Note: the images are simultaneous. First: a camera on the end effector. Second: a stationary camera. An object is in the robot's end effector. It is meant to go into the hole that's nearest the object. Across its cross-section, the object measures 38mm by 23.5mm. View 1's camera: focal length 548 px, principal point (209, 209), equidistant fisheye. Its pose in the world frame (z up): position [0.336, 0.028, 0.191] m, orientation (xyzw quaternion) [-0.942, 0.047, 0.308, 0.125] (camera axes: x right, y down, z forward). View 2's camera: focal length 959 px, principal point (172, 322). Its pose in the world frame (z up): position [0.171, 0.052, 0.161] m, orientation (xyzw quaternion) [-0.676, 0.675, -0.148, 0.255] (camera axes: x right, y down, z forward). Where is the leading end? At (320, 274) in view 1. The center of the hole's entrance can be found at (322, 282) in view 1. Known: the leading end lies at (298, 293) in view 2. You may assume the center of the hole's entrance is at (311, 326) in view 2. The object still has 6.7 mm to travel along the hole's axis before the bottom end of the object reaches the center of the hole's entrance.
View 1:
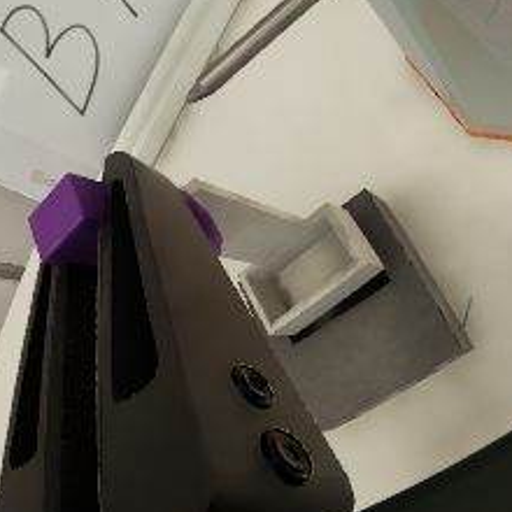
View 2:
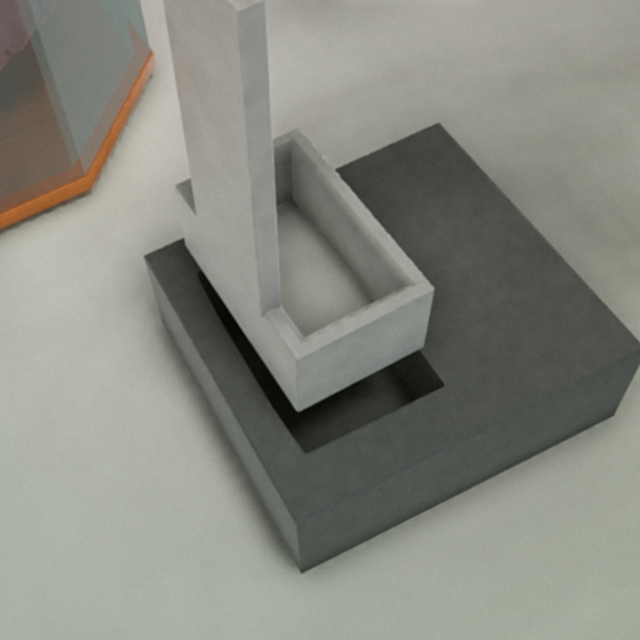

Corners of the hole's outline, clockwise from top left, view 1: (262, 282), (352, 217), (390, 281), (293, 345)
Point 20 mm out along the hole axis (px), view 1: (295, 276)
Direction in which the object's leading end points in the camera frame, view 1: [0.60, 0.18, 0.78]
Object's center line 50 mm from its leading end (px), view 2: (293, 61)
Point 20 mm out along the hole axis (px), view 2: (308, 255)
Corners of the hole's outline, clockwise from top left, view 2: (193, 274), (320, 216), (445, 385), (301, 456)
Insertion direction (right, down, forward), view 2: [0.14, 0.54, 0.83]
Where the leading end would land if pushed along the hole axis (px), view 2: (299, 315)
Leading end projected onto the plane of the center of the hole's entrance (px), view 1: (329, 276)
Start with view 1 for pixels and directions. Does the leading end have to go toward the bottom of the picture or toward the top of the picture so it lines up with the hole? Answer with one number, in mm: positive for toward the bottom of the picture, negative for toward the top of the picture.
2.6
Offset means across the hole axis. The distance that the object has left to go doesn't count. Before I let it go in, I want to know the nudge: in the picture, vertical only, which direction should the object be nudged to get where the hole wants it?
Down
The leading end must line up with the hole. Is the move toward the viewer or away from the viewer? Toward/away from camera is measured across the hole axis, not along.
Away
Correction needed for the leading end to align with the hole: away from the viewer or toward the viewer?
Away
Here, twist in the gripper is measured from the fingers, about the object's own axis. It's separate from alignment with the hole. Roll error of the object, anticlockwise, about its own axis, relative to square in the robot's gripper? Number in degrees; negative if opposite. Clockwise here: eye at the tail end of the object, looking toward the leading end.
1
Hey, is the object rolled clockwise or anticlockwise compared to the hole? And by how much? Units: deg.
Anticlockwise, 2°
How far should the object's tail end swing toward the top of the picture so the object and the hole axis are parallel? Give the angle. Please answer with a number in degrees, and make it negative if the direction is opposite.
1
